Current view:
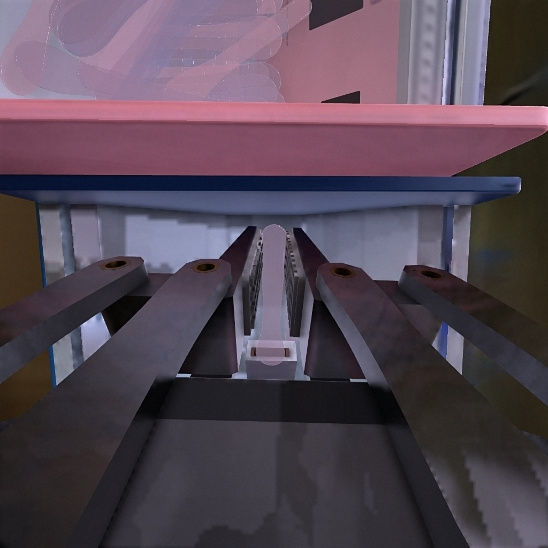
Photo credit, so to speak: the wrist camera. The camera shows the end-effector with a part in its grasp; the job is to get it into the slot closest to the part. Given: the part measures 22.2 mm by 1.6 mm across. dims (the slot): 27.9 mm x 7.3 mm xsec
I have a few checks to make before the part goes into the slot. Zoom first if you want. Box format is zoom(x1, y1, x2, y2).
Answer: zoom(210, 280, 330, 400)
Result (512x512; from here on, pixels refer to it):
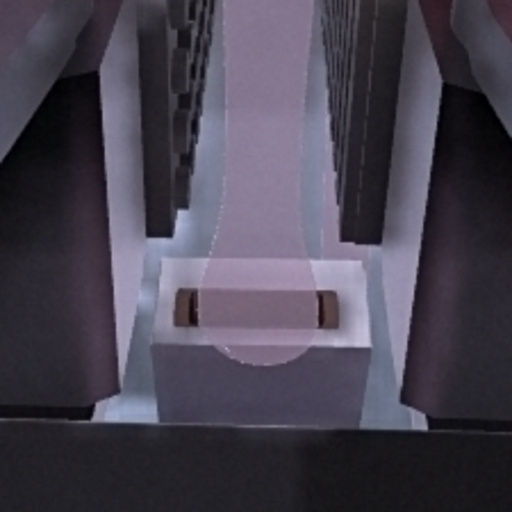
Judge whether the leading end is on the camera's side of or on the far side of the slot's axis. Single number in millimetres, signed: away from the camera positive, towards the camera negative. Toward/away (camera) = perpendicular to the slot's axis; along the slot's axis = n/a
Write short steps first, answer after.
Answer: Leading end at x=256, y=362, slot at x=256, y=308
Gap along the axis ≈ 1.4 mm
Pushed straight in, it lands at x=255, y=365
Its miss has a component of 57.4 px towards the camera
Scale that way ≈ 4.63 px/mm
Offset = 57.4 / 4.63 = 12.4 mm
Final answer: -12.4
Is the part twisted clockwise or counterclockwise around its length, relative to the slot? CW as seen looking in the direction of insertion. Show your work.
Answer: Across its leading end, its midline runs from x=231, y=359 to x=280, y=365
Matched to the slot, that would run from x=231, y=361 to x=280, y=362
So it's rolled about 6° clockwise
Final answer: clockwise
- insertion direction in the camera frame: [-0.02, 0.80, 0.60]
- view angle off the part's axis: 30°
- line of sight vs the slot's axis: 33°
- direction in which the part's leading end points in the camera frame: [-0.03, 0.81, 0.59]
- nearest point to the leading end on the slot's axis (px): x=256, y=304
